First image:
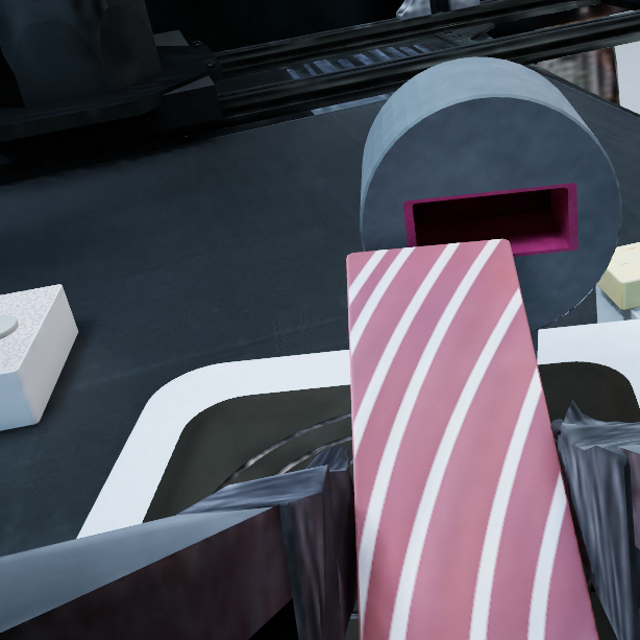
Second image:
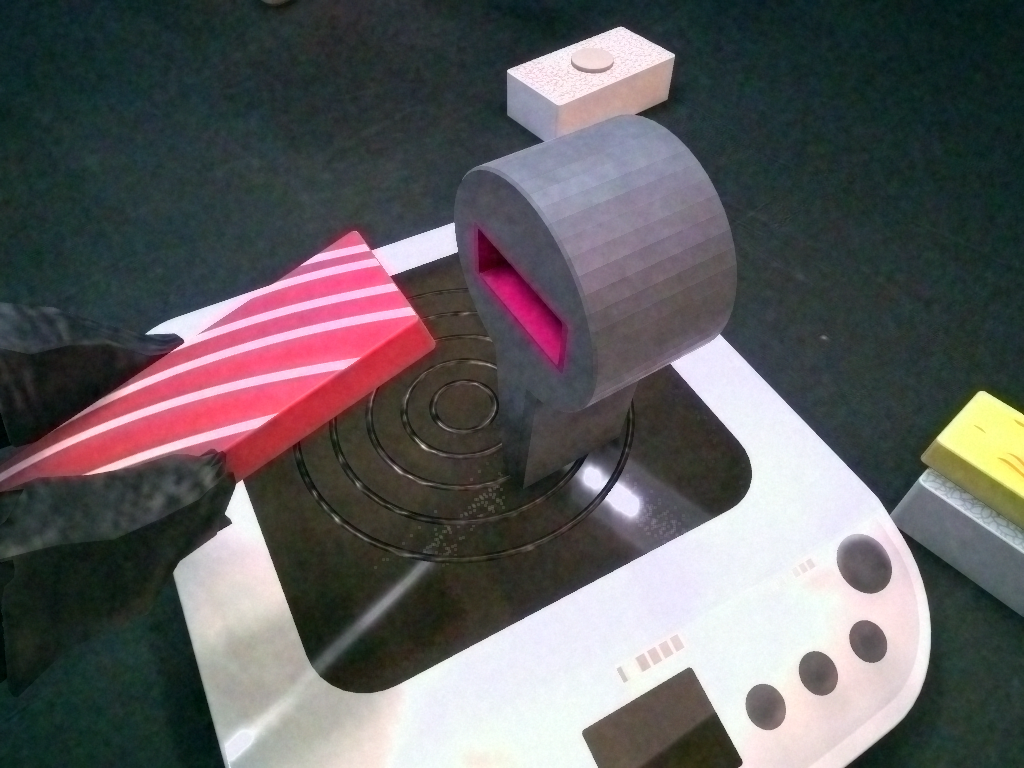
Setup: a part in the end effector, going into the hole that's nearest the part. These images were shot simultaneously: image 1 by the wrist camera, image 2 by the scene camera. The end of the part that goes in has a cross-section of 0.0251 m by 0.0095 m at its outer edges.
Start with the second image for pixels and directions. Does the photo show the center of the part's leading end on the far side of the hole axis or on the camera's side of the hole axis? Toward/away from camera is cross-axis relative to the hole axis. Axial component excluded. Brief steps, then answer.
The second image: leading end at [397, 285], hole at [517, 296]
The first image: leading end at [429, 266], hole at [492, 226]
Let g be the gap along the axis, d the offset away from the second image's camera, and s the offset downward in the second image
s ≈ -9.9 mm
In the second image it looks 18.5 mm out along the axis: 0.92 g + 0.39 d + 0.02 s = 18.5
In the first image it looks -11.2 mm across the axis (right is positive): -0.8 d + 0.6 s = -11.2
Solving: g = 17.5 mm, d = 6.6 mm
=> Far side
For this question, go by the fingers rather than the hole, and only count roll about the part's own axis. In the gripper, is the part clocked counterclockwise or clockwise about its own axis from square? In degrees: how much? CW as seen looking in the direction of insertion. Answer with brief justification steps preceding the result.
Across its leading end, its midline runs from [365, 243] to [432, 331]
Square in the fingers, that would run from [367, 245] to [430, 329]
So it's rolled about 3° clockwise
=> Clockwise, 3°
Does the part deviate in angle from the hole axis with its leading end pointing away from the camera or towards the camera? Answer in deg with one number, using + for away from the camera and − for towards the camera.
-12
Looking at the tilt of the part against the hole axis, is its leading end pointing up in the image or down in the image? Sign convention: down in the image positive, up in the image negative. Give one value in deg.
-11
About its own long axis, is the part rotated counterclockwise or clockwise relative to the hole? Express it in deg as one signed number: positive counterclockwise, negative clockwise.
-1
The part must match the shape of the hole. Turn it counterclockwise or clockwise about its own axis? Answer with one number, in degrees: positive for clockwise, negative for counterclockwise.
-1
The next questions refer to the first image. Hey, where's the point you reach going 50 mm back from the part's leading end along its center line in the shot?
[465, 546]
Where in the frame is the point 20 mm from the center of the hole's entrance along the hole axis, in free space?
[506, 274]
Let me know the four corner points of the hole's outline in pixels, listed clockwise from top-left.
[411, 203], [567, 187], [569, 247], [418, 263]
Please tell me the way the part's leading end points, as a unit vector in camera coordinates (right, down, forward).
[-0.09, -0.68, 0.72]
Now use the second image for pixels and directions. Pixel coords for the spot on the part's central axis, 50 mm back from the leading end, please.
[152, 451]
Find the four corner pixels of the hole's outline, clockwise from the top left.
[477, 227], [562, 323], [557, 367], [478, 273]
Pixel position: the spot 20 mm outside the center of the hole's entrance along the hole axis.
[416, 340]
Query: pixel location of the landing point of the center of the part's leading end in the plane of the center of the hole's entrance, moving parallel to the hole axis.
[482, 250]
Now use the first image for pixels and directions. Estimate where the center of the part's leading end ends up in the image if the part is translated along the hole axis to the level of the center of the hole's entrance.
[424, 225]
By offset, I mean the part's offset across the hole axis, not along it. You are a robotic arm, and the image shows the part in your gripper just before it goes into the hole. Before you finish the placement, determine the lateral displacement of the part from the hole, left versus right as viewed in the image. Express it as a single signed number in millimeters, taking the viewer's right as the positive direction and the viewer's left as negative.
-11.5 mm
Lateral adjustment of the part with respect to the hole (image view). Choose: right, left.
Right
